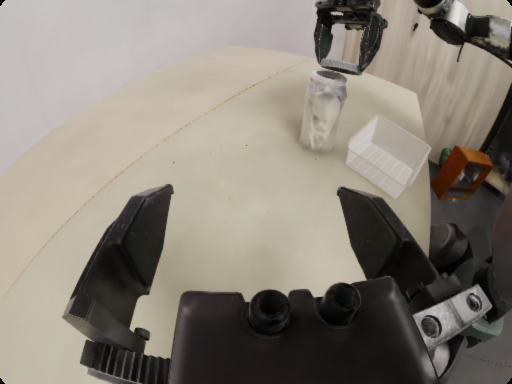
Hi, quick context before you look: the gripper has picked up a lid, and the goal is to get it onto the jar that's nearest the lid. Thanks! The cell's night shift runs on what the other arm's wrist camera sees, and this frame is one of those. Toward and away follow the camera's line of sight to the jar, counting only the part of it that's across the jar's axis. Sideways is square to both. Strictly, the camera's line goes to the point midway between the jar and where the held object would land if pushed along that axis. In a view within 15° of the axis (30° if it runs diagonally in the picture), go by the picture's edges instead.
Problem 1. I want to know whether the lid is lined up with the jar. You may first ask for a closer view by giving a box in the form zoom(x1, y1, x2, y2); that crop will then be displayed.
zoom(280, 30, 380, 130)
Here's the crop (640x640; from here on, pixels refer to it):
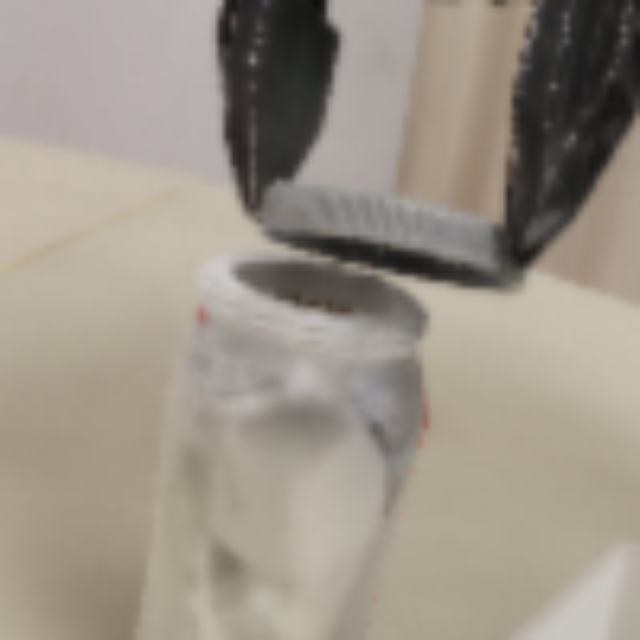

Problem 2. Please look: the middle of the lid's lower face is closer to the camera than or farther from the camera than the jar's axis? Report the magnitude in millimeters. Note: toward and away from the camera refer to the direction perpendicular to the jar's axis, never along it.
Hard to tell from this view: somewhere between 14.0 mm closer and 6.0 mm farther. A closer look or another angle would help.

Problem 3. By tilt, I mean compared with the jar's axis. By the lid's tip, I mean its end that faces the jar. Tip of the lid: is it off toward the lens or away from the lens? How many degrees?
Toward the lens, 20°

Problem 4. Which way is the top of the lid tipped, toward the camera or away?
away

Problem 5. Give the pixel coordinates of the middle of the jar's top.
(317, 283)

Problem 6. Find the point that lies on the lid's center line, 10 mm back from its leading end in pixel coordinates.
(399, 210)

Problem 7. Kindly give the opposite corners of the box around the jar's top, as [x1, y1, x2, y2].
[206, 249, 427, 323]

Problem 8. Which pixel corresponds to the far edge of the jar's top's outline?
(324, 257)

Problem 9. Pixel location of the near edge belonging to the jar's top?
(309, 314)

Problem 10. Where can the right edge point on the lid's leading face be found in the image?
(524, 292)

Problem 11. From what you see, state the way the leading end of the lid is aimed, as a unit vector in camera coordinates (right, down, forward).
[-0.11, 0.87, 0.49]

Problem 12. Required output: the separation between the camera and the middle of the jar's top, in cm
28.8 cm

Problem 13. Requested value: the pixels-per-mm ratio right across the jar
5.2

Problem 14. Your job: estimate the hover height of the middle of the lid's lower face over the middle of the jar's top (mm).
10.5

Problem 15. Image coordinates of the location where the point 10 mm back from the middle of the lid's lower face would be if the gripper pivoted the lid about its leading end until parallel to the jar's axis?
(401, 211)

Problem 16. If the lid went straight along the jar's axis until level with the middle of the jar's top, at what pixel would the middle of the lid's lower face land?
(382, 311)
